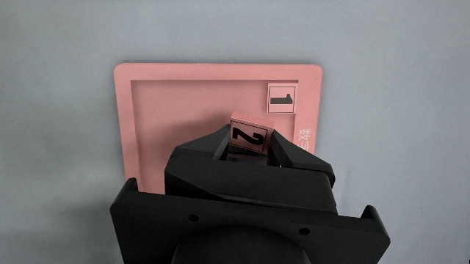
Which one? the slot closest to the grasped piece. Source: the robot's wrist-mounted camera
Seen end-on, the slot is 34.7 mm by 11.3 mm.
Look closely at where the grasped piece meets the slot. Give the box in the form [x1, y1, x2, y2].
[210, 90, 310, 190]
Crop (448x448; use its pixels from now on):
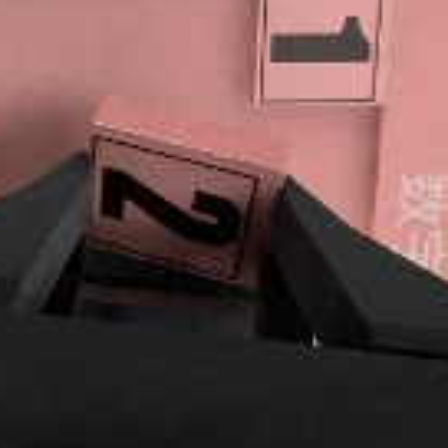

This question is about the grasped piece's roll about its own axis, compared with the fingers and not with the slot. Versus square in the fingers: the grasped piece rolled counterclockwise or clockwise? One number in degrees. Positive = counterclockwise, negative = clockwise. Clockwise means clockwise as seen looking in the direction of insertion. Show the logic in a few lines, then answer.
Across its leading end, its midline runs from (88, 229) to (259, 276)
Square in the fingers, that would run from (85, 242) to (261, 262)
So it's rolled about 11° clockwise
Answer: -11

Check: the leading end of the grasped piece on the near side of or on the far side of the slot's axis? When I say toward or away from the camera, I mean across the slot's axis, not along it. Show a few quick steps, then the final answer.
Leading end at (173, 252), slot at (168, 266)
Gap along the axis ≈ 6.8 mm
Pushed straight in, it lands at (168, 276)
Its miss has a component of 9.8 px to the near side
Scale that way ≈ 4.61 px/mm
Offset = 9.8 / 4.61 = 2.1 mm
Answer: near side

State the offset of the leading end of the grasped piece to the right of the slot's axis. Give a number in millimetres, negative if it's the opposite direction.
0.4

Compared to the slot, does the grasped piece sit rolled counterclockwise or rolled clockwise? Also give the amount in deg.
clockwise, 11°

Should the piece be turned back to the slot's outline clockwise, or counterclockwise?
counterclockwise

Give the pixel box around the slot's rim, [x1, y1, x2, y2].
[65, 229, 267, 304]

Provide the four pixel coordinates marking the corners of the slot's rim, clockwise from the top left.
(73, 229), (267, 252), (266, 304), (65, 280)

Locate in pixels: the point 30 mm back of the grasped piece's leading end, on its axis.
(192, 130)

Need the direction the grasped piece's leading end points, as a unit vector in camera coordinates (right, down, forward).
[-0.06, 0.65, 0.76]
